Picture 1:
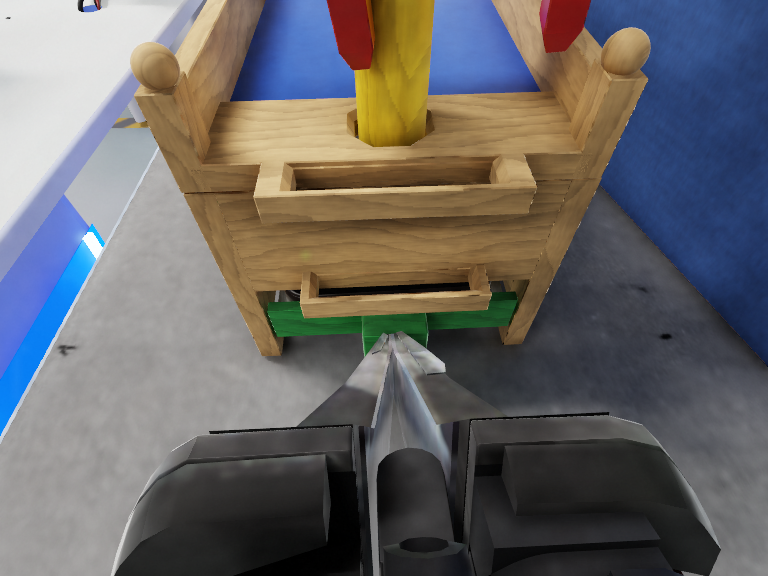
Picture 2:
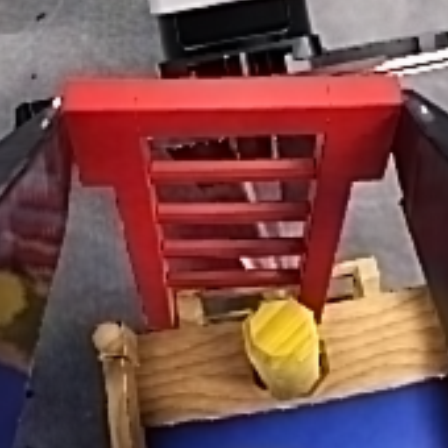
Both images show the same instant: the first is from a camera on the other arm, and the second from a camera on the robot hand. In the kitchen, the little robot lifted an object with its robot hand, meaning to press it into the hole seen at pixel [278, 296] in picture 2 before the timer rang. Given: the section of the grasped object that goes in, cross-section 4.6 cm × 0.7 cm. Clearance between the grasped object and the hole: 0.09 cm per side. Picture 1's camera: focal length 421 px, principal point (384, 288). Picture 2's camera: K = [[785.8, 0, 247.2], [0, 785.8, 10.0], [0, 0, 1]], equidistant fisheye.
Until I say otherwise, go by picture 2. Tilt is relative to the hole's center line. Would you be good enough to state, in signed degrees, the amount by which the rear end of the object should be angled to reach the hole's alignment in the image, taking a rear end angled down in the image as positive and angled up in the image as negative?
+10°

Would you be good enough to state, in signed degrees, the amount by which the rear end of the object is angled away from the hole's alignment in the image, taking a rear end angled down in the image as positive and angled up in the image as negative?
-10°

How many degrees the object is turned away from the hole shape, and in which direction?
6° clockwise

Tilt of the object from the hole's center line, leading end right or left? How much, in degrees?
6 deg left

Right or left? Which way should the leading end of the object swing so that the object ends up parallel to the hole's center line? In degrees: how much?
6 deg right

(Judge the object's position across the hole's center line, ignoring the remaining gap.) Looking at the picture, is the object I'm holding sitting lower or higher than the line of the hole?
lower

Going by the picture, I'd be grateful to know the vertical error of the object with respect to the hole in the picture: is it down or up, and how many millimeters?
Down, 12 mm

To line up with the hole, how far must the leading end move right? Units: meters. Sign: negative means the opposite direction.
0.011

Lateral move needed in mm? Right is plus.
11 mm

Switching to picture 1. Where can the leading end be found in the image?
(455, 56)

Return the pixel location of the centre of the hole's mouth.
(394, 171)

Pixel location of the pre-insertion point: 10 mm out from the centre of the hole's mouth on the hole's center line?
(394, 131)

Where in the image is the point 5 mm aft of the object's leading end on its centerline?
(455, 32)

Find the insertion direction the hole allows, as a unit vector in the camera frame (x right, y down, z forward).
[0.01, 0.62, 0.79]

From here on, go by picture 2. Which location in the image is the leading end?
(233, 323)

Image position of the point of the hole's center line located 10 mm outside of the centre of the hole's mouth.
(276, 288)

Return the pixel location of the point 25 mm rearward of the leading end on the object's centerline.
(233, 285)

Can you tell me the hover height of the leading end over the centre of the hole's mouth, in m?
0.020

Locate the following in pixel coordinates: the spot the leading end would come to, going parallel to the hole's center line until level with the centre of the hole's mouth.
(241, 336)

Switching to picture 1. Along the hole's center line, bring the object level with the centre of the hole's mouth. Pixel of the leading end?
(445, 143)

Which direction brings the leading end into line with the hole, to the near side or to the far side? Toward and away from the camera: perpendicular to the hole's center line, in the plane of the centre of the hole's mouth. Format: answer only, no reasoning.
Near side

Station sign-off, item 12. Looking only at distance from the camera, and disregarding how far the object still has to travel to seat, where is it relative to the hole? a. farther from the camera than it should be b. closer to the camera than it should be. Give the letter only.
a
